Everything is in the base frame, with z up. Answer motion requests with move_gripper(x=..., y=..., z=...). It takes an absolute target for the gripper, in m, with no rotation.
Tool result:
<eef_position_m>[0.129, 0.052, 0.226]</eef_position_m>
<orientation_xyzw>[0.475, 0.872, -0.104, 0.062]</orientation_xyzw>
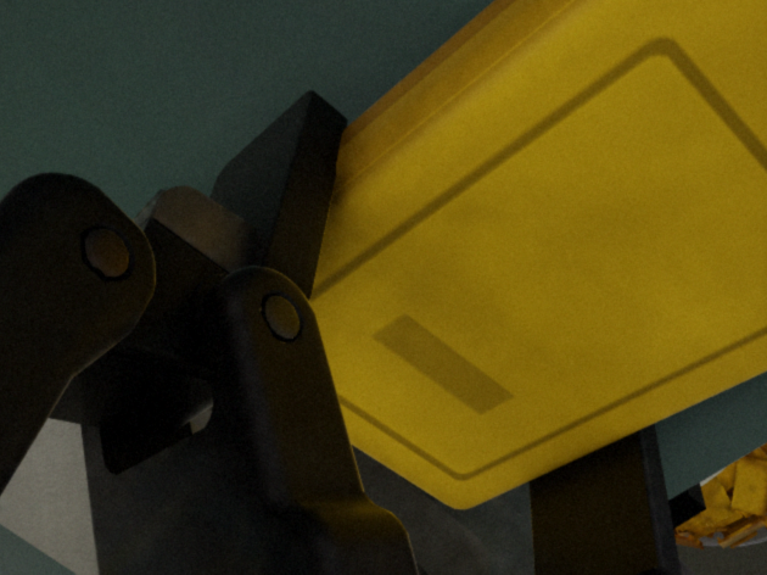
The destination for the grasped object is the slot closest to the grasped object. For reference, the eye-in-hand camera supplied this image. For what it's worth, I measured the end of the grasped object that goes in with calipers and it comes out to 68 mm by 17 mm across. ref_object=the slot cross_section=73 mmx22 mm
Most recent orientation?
[0.475, 0.872, -0.104, 0.062]
